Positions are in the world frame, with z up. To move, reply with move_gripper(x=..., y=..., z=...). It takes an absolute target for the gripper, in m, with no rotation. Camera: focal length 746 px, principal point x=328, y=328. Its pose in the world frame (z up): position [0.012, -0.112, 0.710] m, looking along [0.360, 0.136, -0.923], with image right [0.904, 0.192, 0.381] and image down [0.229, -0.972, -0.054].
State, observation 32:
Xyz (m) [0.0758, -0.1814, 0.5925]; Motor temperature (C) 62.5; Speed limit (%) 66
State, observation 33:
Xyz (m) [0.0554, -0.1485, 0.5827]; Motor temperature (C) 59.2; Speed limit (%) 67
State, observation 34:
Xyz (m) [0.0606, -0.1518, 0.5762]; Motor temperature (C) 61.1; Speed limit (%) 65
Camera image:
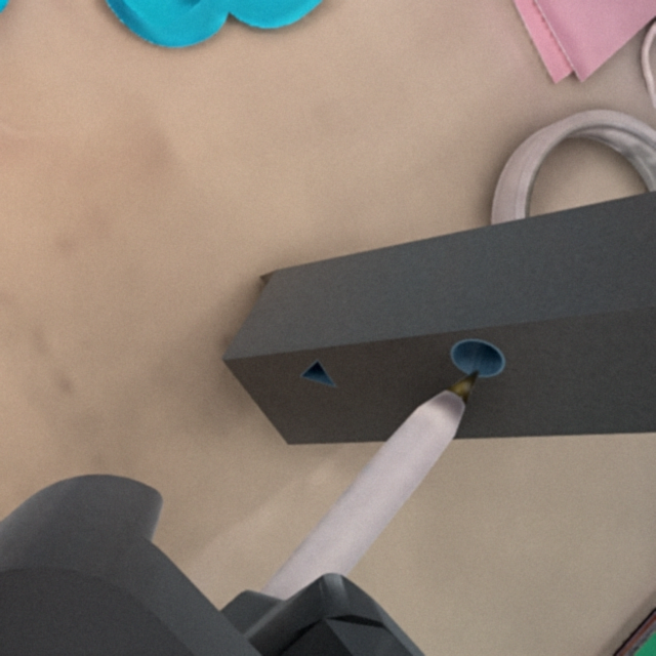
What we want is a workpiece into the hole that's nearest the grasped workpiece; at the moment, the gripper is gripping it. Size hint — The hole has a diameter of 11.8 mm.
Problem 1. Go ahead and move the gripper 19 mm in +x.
move_gripper(x=0.0796, y=-0.1518, z=0.5762)

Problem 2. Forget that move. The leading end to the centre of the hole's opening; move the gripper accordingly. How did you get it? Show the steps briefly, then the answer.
Now at [0.0606, -0.1518, 0.5762]
Move by [0.0039, 0.0039, -0.0067]
x: 0.0606 + 0.0039 = 0.0645
y: -0.1518 + 0.0039 = -0.1479
z: 0.5762 - 0.0067 = 0.5695
Final answer: move_gripper(x=0.0645, y=-0.1479, z=0.5695)
